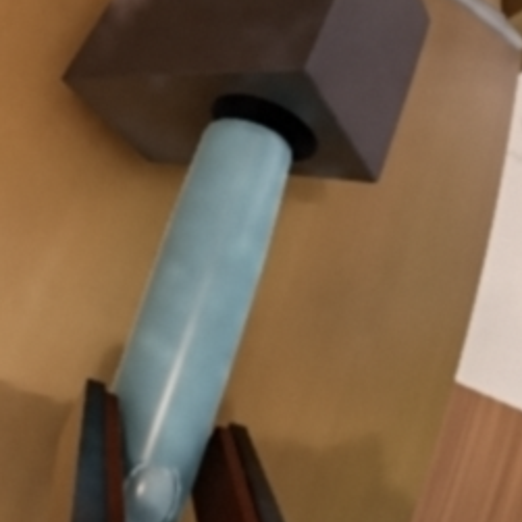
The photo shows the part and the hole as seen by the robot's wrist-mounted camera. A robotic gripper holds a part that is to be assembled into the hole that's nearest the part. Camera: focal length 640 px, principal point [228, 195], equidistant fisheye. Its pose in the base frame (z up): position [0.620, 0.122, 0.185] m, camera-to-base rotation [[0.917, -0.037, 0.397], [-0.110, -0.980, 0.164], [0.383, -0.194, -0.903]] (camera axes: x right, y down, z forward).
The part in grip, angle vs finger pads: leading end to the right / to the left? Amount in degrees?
Left, 1 deg

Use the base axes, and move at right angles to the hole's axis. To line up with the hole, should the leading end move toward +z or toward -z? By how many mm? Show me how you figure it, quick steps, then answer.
Move to the right ≈ 2.0 mm, along [0.82, -0.51, 0.27]
Move away from the viewer ≈ 5.1 mm, along [0.23, -0.14, -0.96]
z: 2.0 × 0.27 + 5.1 × -0.96 = -4.4 mm
=> -z, 4.4 mm

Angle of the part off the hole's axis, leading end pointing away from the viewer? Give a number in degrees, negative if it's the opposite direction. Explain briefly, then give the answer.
If it were straight, the part would be seen about 64° from end-on
It's seen about 71° from end-on
Its back end leans 71 - 64 = 7° away from the viewer, so its leading end points toward the viewer
=> -7

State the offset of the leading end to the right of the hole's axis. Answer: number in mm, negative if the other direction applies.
-2.0

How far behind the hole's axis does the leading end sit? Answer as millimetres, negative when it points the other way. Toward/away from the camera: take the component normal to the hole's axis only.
-5.1

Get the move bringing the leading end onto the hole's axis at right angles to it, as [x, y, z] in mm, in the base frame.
[2.8, -1.7, -4.4]

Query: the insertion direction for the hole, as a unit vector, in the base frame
[0.53, 0.85, 0.00]

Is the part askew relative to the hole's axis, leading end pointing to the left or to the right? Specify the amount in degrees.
Left, 6 deg

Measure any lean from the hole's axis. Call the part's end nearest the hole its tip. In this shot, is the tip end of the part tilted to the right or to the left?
It's tilted to the left.
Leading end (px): [251, 134]
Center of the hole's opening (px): [263, 129]
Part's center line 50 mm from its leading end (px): [179, 355]
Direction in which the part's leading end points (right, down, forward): [0.30, -0.92, 0.24]
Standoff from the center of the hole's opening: 5.0 mm
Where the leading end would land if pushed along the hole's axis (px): [259, 116]
